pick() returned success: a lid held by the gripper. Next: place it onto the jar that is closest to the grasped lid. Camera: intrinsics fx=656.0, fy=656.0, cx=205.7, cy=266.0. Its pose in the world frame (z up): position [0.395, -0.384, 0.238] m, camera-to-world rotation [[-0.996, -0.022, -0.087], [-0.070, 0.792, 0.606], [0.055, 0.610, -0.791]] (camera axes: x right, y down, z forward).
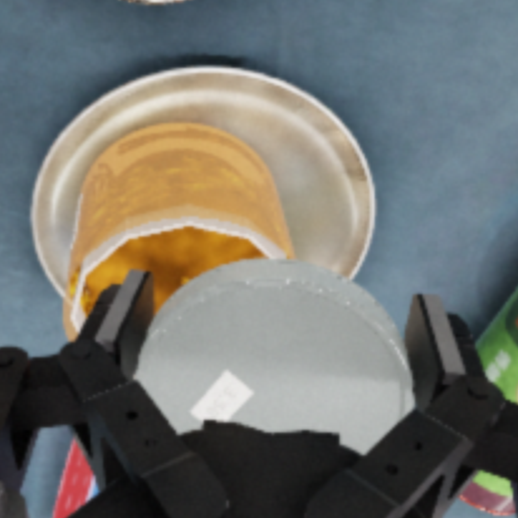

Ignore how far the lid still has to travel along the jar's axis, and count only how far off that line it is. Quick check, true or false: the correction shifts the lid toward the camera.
True
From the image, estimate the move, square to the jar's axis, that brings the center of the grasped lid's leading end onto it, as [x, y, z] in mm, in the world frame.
[26.6, -3.9, 0.0]
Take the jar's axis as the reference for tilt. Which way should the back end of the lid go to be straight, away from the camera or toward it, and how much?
Away from the camera, 14.8 degrees.
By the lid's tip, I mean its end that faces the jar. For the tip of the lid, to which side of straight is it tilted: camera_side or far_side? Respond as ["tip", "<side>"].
["tip", "far_side"]
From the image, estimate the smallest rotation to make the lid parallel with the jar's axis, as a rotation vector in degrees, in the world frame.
[-13, -11, 0]
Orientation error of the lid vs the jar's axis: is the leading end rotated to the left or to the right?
Right
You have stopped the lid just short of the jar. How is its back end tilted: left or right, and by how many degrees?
Left, 8.5°
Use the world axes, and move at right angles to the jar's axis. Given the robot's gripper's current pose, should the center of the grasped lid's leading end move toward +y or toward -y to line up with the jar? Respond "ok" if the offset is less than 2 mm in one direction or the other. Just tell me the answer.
-y
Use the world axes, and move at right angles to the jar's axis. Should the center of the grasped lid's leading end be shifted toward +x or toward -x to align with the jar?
+x
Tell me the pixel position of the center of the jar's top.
[186, 317]
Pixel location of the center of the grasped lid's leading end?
[271, 380]
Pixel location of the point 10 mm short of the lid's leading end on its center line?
[270, 398]
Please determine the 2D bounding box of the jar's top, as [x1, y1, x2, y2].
[73, 224, 298, 393]
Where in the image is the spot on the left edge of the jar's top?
[74, 329]
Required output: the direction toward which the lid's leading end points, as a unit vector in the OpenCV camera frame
[0.12, -0.40, 0.91]
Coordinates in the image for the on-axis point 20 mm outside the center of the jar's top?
[188, 359]
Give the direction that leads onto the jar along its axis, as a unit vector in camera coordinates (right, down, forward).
[-0.06, -0.61, 0.79]
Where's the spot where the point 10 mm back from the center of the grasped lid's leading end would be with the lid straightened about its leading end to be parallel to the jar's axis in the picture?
[275, 404]
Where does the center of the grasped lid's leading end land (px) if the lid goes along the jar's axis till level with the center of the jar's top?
[261, 326]
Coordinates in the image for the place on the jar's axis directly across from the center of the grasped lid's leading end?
[188, 370]
